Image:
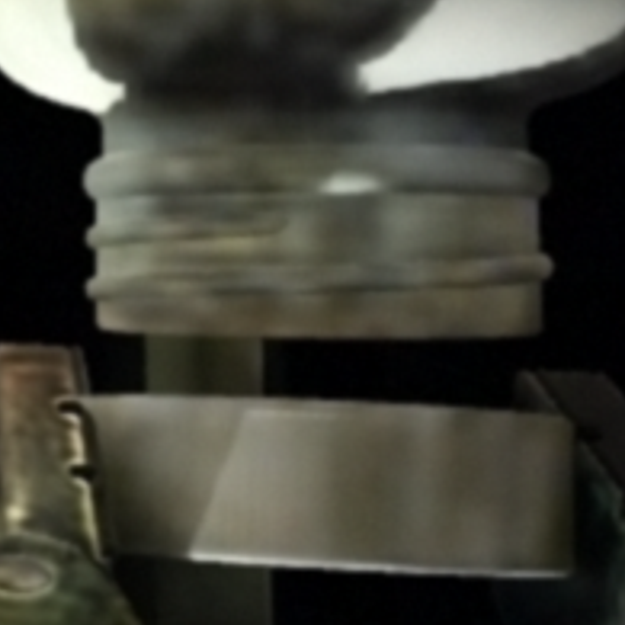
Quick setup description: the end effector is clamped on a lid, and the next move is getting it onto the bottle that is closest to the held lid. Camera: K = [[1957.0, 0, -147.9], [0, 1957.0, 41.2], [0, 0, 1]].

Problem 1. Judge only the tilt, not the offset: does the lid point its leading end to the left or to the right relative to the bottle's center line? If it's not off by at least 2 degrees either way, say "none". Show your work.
Leading end at [309, 410]
10 mm back along its center line: [309, 539]
If it were straight, that would be at [312, 538]
The difference has a component of 2.6 px to the left
At about 12.95 px/mm, that's 2.6 / 12.95 = 0.2 mm
Its tail end leans asin(0.2 / 10) = 1° that way, so its leading end points to the right
Answer: none
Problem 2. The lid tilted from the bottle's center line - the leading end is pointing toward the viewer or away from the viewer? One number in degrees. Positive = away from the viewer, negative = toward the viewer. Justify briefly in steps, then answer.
Leading end at [309, 410]
10 mm back along its center line: [309, 539]
If it were straight, that would be at [312, 538]
The difference has a component of 1.9 px toward the viewer
At about 1.71 px/mm, that's 1.9 / 1.71 = 1.1 mm
Its tail end leans asin(1.1 / 10) = 6° that way, so its leading end points away from the viewer
Answer: 6
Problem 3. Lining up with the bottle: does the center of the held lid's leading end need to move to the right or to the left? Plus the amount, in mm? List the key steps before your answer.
Leading end at [309, 410], bottle at [314, 330]
Gap along the axis ≈ 6.4 mm
Pushed straight on, it lands at [307, 330]
Its miss has a component of 6.8 px to the left
Scale that way ≈ 12.75 px/mm
Offset = 6.8 / 12.75 = 0.5 mm
Answer: 0.5 mm right
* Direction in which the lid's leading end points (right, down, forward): [0.05, -0.98, 0.21]
